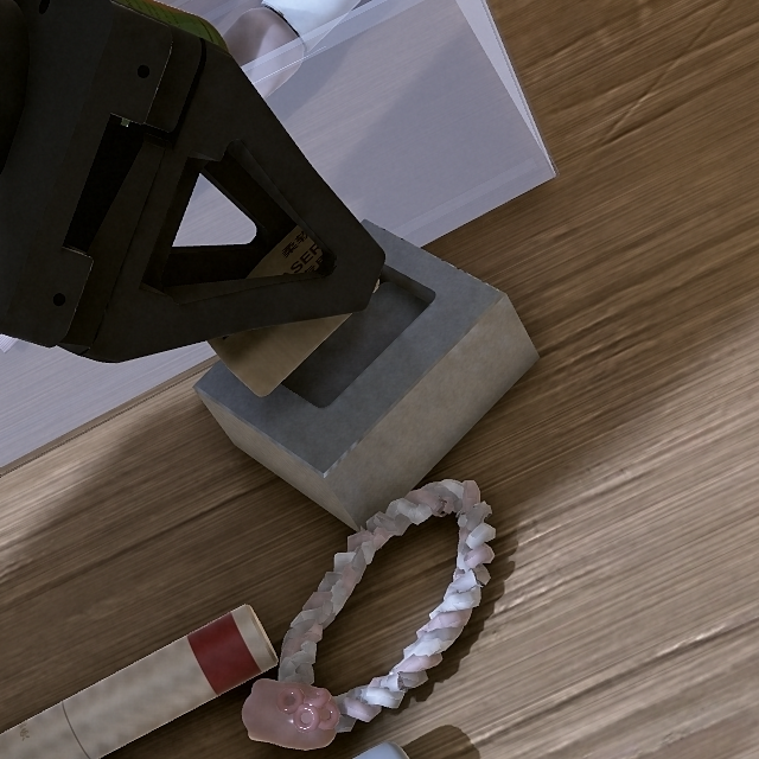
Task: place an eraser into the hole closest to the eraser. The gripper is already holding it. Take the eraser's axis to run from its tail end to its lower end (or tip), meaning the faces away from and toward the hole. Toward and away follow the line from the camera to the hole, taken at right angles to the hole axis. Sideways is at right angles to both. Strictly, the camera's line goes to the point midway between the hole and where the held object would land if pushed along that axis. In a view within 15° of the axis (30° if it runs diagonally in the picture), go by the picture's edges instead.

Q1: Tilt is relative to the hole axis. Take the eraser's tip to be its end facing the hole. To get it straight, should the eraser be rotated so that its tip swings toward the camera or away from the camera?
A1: Away from the camera

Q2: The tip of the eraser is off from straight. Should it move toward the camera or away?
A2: away

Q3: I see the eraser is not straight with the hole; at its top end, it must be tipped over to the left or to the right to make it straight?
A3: It must be tipped to the right.

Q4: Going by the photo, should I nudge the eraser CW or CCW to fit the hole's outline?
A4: Nudge it 12° CCW.

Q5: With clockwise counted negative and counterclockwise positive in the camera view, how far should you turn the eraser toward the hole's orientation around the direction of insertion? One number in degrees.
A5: +12°

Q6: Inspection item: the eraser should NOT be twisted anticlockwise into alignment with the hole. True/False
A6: False

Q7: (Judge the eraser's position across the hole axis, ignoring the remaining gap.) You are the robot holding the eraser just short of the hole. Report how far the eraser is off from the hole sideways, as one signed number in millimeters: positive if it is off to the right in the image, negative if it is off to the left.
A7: -7.4 mm

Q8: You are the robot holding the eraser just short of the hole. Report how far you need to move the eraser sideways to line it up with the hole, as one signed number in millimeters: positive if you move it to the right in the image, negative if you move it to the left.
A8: +7.4 mm

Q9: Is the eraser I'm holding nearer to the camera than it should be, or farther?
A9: It's nearer than it should be.

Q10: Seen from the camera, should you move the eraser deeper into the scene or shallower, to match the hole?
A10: Deeper

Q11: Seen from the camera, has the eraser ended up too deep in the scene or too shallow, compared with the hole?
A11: Too shallow
